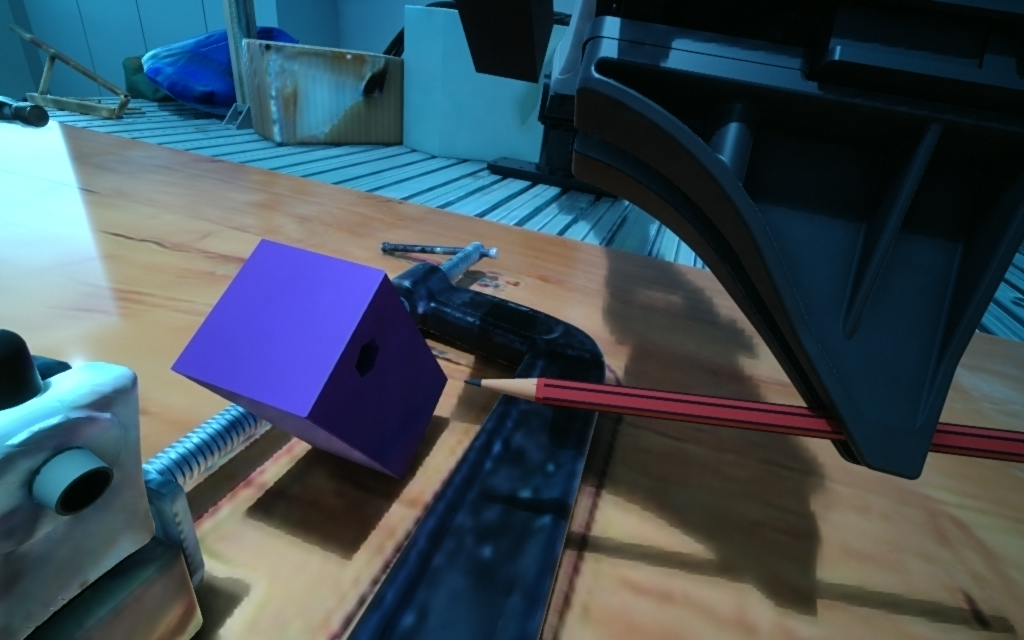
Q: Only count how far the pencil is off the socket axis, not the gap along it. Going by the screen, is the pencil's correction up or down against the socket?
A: The correction is down on the screen.

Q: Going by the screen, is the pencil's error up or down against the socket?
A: The error is up on the screen.

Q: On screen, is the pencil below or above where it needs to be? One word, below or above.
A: above

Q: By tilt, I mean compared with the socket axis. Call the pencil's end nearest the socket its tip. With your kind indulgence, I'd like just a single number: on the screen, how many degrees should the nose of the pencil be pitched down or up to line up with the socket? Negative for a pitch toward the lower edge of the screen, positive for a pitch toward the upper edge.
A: +10°

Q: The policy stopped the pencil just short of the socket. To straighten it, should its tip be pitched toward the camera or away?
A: Its tip should be pitched away from the camera.

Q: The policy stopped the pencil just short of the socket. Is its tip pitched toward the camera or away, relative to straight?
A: Its tip is pitched toward the camera.

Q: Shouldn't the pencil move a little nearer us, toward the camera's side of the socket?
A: Yes

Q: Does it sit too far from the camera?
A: Yes.
